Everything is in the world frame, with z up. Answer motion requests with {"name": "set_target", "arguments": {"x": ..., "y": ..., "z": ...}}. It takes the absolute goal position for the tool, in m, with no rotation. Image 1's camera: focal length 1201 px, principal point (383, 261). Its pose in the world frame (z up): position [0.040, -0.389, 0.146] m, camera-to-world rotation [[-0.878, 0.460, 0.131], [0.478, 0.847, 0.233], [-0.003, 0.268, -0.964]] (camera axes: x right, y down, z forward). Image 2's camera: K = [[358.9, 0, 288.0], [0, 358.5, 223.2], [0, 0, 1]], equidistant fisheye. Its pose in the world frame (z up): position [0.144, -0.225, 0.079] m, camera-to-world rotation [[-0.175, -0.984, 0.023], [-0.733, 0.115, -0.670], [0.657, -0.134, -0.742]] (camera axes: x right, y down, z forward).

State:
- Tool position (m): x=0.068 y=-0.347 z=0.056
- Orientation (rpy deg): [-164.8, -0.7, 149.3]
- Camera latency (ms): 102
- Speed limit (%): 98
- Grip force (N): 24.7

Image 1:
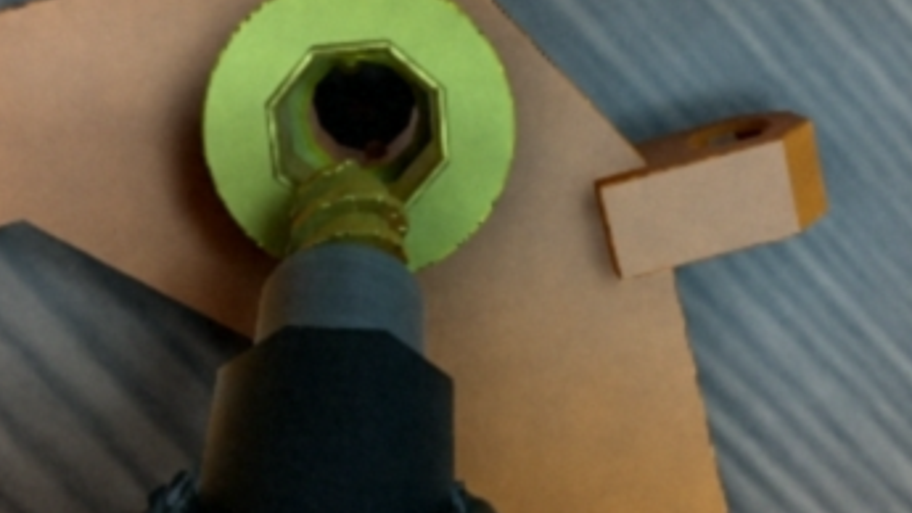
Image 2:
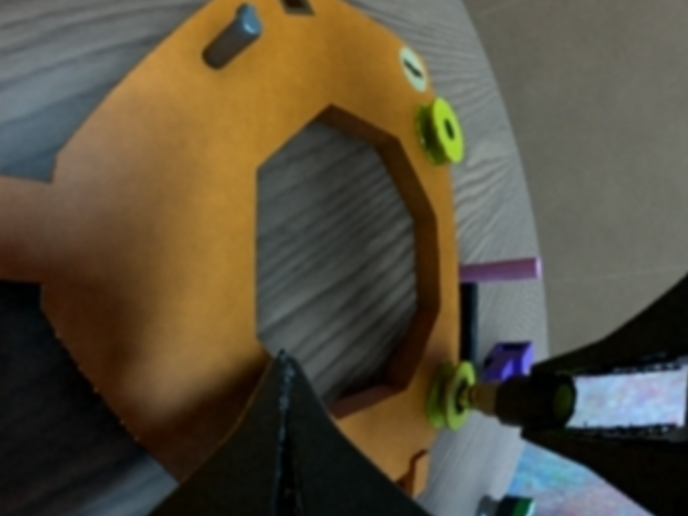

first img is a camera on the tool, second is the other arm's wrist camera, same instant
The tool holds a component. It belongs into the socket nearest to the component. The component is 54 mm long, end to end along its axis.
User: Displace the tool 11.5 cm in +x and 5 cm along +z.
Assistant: {"name": "set_target", "arguments": {"x": 0.183, "y": -0.347, "z": 0.106}}
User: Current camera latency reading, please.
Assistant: 102 ms
